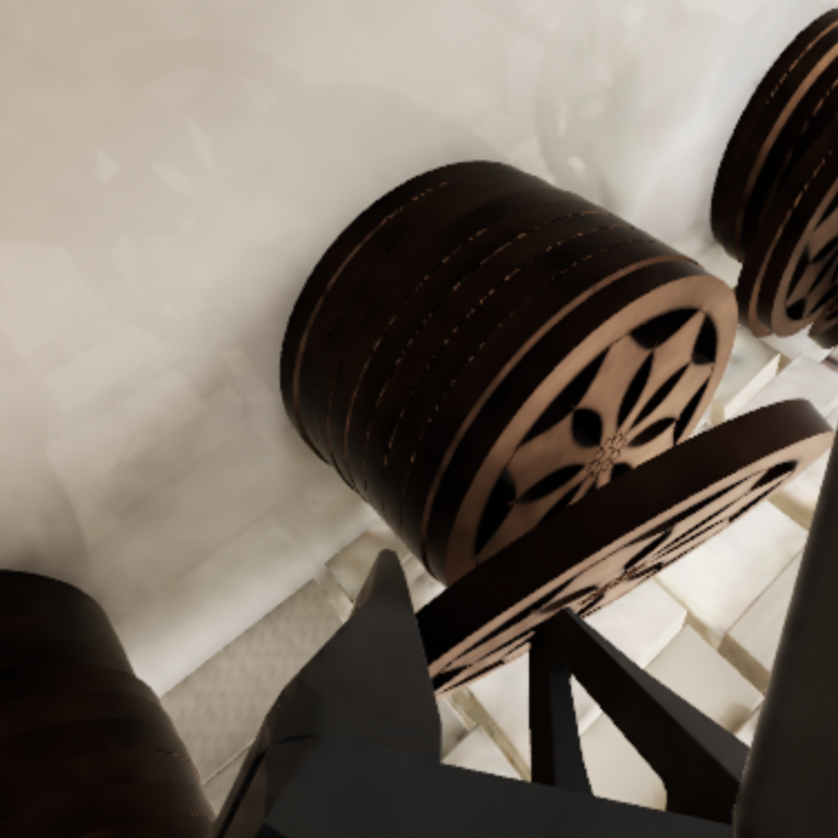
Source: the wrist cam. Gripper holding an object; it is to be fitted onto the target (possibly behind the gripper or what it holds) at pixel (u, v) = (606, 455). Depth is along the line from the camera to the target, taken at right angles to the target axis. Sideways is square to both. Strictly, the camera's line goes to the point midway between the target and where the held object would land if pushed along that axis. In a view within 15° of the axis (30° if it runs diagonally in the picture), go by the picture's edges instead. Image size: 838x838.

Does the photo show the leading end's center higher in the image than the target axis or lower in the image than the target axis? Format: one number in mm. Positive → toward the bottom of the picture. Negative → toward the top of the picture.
+24.2
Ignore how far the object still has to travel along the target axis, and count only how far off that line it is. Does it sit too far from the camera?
No.
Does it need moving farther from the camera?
Yes.
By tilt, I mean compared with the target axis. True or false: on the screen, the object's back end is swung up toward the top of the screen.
False
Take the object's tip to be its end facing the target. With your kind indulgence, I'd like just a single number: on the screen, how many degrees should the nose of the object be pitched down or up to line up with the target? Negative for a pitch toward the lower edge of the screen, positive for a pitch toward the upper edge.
-16°
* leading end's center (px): (593,551)
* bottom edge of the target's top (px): (471,608)
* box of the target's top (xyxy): [446, 275, 737, 608]
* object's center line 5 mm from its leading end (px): (603,567)
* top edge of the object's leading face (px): (807,414)
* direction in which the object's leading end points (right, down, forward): [-0.48, -0.77, 0.41]
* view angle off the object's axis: 82°
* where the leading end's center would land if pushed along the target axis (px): (527,487)
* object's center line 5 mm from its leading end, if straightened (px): (606,564)
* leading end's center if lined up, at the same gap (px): (669,507)
